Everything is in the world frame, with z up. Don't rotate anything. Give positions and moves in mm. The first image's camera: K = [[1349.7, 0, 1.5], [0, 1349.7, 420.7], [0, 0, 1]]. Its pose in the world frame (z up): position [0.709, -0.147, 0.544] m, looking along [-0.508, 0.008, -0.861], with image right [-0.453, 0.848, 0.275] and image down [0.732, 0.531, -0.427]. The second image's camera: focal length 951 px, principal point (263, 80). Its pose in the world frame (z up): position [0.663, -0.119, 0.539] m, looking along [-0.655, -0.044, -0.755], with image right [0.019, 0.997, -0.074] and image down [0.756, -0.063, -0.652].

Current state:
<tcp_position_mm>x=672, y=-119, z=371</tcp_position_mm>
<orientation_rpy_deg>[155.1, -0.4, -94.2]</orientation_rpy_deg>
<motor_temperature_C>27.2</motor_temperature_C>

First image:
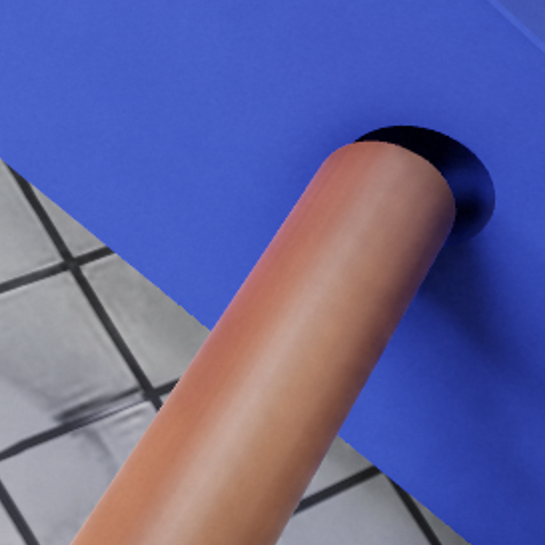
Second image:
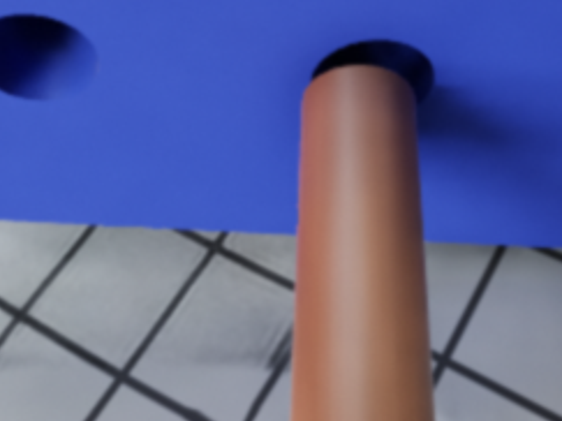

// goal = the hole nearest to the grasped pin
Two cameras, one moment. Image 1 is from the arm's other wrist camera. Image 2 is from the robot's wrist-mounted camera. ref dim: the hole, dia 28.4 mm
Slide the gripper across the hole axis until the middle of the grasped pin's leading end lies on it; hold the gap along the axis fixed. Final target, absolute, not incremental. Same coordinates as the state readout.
x=672, y=-116, z=374

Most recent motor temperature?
27.2 C

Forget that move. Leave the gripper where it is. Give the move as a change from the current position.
x=0, y=0, z=0
